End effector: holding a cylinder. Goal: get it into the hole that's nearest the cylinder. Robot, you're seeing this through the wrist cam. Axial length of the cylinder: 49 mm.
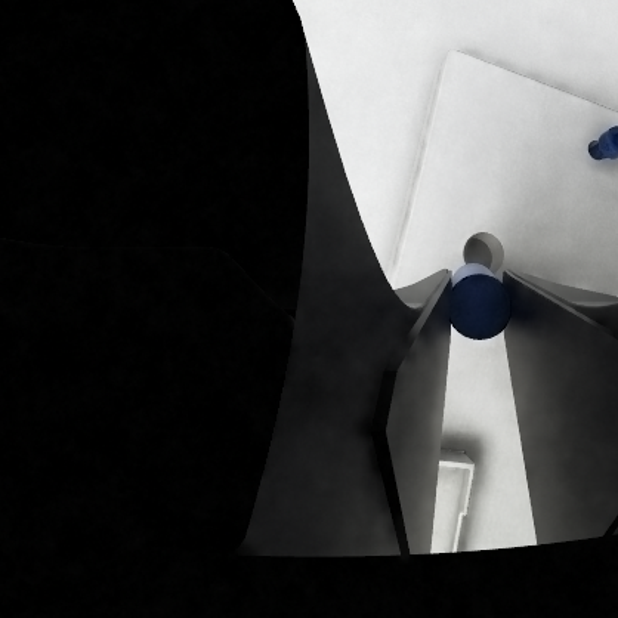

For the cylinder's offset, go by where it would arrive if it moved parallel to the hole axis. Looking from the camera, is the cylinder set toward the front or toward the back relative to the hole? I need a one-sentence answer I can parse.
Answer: It is set toward the front.
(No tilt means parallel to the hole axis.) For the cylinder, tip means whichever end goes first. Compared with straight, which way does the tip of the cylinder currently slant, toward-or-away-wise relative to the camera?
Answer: Away from the camera
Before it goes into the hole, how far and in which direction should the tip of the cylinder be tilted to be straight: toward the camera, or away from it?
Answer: 17° toward the camera
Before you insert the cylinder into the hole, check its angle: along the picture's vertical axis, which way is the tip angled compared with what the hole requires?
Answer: Up
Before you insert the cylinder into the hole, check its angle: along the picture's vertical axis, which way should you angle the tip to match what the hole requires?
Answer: Down
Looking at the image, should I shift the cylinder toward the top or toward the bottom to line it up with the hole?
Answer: Shift it toward the top of the image.
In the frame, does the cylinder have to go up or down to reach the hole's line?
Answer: It has to go up in the frame.
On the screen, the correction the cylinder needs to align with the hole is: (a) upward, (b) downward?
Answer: (a) upward
